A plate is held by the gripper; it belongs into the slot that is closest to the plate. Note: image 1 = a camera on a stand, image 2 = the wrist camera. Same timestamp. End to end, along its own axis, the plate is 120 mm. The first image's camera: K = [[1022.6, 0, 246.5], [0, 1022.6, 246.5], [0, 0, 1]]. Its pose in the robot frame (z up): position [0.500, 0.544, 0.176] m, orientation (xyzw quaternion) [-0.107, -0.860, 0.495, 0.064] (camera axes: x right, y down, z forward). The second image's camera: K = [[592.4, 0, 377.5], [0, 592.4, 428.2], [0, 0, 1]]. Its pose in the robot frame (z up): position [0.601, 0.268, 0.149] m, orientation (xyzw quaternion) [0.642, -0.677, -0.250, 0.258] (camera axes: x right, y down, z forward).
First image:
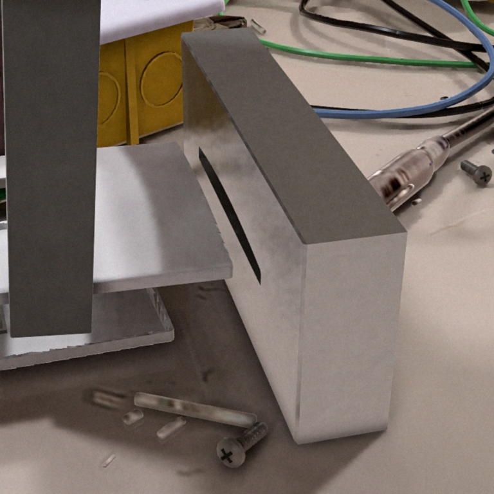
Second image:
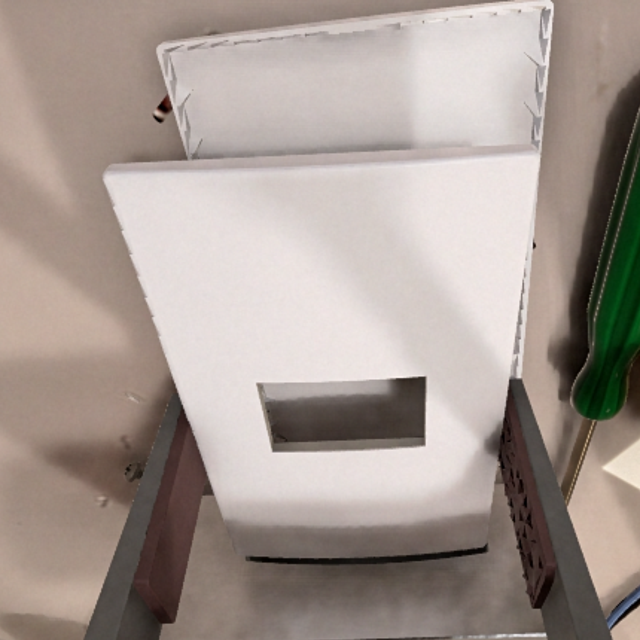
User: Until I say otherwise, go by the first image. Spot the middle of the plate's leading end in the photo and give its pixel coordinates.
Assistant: (202, 198)
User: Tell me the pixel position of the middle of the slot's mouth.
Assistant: (226, 204)
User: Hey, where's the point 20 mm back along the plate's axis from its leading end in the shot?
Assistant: (136, 204)
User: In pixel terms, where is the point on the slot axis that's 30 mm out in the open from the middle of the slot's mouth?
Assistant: (128, 215)
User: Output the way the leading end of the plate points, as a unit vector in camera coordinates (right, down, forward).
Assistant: [0.97, -0.10, 0.22]
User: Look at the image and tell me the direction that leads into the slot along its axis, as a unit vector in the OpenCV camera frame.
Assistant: [0.97, -0.12, 0.22]
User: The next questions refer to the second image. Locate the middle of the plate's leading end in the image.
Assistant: (360, 550)
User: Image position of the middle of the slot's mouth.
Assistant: (366, 554)
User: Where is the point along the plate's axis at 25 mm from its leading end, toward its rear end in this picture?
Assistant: (354, 499)
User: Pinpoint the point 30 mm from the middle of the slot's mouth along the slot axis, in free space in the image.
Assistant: (360, 494)
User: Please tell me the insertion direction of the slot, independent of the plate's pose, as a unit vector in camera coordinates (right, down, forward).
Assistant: [0.04, 0.74, 0.67]
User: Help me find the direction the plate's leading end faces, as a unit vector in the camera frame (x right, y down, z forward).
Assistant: [0.04, 0.73, 0.68]
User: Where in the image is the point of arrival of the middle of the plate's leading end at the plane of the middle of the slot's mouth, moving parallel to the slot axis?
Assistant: (361, 564)
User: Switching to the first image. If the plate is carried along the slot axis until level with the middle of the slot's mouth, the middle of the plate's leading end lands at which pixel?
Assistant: (227, 195)
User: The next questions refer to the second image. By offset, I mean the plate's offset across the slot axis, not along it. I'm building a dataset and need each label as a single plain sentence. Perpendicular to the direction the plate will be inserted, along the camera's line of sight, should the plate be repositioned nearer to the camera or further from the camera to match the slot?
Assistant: It should be repositioned further from the camera.
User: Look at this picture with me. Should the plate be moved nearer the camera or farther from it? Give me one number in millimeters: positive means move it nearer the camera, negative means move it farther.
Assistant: -3.7 mm
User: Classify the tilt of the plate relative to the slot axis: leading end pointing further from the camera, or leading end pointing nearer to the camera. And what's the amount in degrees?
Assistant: 1 degree further
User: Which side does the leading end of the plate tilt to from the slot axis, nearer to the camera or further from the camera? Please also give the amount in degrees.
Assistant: 1 degree further
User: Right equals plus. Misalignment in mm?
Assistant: -1.9 mm
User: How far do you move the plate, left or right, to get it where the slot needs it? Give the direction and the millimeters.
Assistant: 1.9 mm right
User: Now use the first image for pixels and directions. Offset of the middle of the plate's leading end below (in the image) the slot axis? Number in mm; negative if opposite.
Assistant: -2.6
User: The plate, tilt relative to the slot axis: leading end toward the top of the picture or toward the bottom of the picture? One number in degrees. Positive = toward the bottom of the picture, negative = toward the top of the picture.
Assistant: 1
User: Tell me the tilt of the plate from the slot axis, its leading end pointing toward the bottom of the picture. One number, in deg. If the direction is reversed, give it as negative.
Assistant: 1
